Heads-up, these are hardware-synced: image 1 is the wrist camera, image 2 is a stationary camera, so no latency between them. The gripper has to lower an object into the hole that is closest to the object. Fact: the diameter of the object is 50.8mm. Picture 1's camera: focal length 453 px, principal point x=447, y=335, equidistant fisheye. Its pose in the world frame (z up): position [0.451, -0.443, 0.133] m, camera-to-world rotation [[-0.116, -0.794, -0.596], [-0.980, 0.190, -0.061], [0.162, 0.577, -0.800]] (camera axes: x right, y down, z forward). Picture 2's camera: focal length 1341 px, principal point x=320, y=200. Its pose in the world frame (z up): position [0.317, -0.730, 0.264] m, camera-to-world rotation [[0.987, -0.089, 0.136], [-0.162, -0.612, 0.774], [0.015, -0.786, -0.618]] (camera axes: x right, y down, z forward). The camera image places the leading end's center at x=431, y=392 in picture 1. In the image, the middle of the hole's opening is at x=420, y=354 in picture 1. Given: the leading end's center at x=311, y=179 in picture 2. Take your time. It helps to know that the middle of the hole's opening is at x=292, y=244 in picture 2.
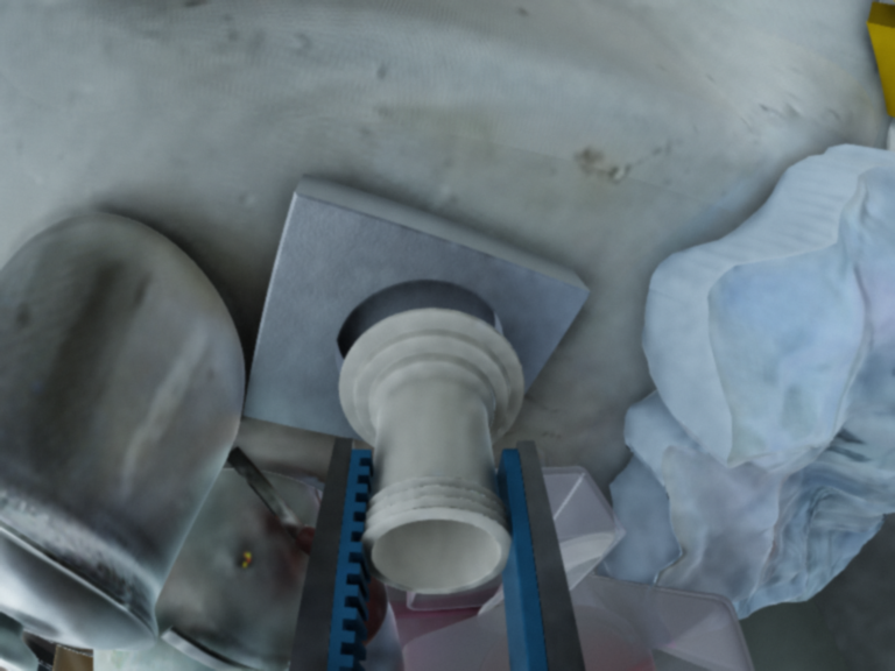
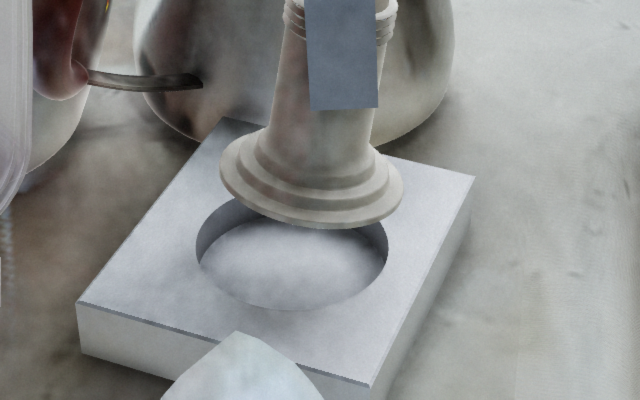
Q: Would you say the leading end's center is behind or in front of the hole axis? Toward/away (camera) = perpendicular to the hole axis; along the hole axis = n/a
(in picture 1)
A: in front
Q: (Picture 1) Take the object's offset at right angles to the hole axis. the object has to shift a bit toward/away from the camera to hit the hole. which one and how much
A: away, 5.0 mm
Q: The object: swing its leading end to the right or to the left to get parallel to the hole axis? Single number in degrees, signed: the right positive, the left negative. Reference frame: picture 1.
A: -6
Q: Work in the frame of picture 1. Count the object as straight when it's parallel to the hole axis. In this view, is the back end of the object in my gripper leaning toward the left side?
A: Yes
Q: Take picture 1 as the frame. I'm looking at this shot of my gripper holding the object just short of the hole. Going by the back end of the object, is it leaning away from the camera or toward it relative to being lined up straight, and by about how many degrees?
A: Toward the camera, 9°
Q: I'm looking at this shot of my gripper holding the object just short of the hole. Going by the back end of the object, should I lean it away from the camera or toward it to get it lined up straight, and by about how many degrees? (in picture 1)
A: Away from the camera, 9°
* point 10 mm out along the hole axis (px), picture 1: x=424, y=374
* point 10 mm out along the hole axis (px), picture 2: x=292, y=216
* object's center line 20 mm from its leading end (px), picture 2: x=322, y=114
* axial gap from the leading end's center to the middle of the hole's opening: 23.5 mm
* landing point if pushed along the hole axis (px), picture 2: x=310, y=245
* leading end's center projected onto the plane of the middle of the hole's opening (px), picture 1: x=421, y=341
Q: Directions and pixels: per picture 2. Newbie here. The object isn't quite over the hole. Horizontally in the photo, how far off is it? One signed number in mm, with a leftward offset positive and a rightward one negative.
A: -5.1 mm
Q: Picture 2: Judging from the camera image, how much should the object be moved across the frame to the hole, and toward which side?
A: 5.1 mm toward the left
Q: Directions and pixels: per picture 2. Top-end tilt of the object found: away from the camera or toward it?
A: The top end is tilted 7° away from the camera.
